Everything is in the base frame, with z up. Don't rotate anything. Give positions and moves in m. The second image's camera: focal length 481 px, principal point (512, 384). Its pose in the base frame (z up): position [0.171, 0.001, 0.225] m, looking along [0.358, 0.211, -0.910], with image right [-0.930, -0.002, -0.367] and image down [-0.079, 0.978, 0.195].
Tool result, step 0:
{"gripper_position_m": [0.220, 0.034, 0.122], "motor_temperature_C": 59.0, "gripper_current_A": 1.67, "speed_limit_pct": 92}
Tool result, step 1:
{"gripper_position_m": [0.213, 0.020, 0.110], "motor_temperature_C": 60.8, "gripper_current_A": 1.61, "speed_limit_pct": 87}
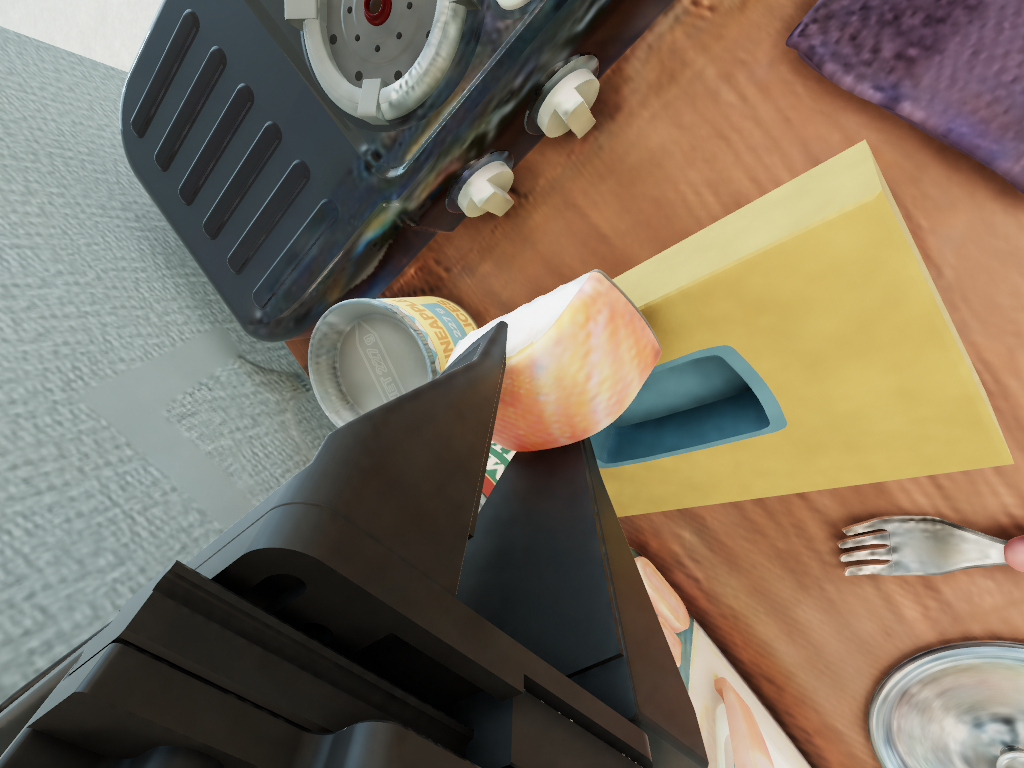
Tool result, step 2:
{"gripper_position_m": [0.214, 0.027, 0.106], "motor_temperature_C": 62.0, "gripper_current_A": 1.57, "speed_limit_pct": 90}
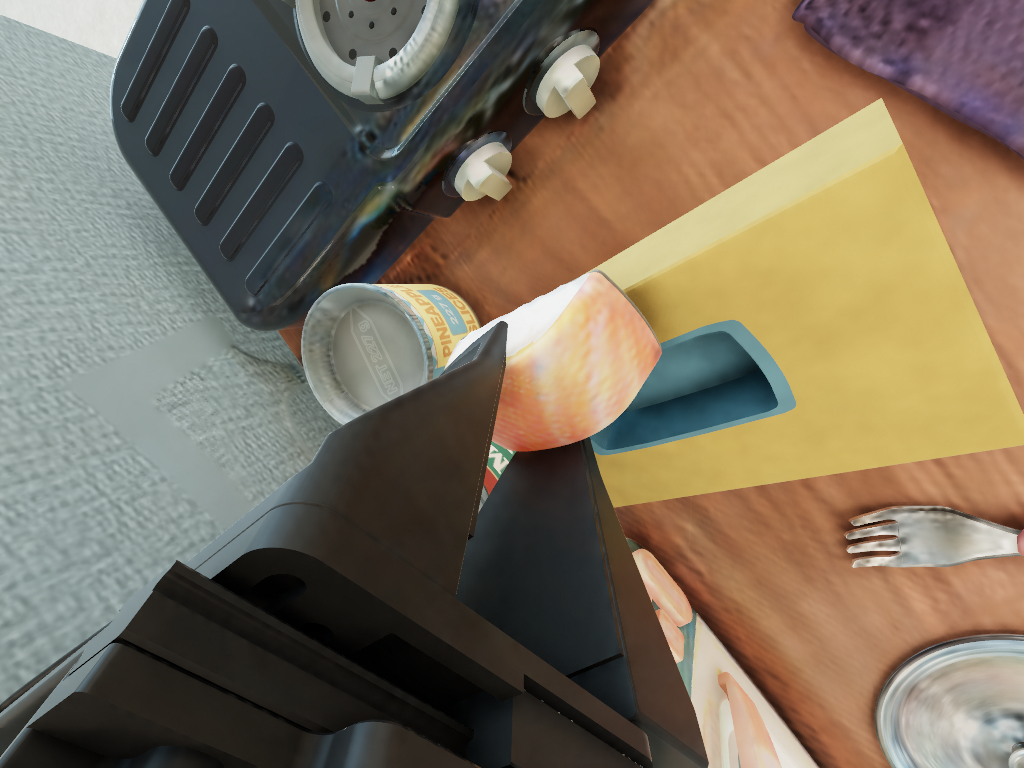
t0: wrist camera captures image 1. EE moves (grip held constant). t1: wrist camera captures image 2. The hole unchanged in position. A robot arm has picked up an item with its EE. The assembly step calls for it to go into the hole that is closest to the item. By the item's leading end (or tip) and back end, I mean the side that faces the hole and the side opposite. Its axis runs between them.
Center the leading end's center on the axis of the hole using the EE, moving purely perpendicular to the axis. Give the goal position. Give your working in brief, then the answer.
Now at [0.214, 0.027, 0.106]
Move by [-0.027, 0.020, -0.011]
x: 0.214 - 0.027 = 0.187
y: 0.027 + 0.020 = 0.047
z: 0.106 - 0.011 = 0.095
Final answer: [0.187, 0.047, 0.095]
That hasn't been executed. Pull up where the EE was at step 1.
[0.213, 0.020, 0.110]
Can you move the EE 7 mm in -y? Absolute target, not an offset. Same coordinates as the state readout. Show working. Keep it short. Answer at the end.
Now at [0.214, 0.027, 0.106]
Move by [0.000, -0.007, 0.000]
x: 0.214 + 0.000 = 0.214
y: 0.027 - 0.007 = 0.020
z: 0.106 + 0.000 = 0.106
Final answer: [0.214, 0.020, 0.106]
